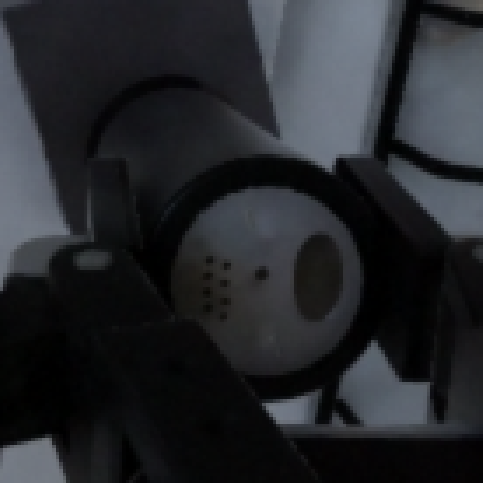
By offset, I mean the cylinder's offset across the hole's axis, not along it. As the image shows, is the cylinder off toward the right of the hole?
No
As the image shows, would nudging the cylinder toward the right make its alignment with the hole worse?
No
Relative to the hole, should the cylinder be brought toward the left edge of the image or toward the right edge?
It should be brought toward the right edge.
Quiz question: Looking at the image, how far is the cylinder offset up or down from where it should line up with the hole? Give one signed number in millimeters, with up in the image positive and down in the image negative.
+2 mm
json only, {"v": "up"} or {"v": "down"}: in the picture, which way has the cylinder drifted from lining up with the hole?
{"v": "up"}
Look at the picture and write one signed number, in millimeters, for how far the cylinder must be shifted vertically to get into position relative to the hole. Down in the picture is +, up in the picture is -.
+2 mm
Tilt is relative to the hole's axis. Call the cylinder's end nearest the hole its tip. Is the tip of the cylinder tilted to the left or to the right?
The tip is tilted to the right.
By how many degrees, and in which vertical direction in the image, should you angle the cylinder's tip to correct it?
9° up
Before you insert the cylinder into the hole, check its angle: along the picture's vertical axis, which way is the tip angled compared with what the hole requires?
Down
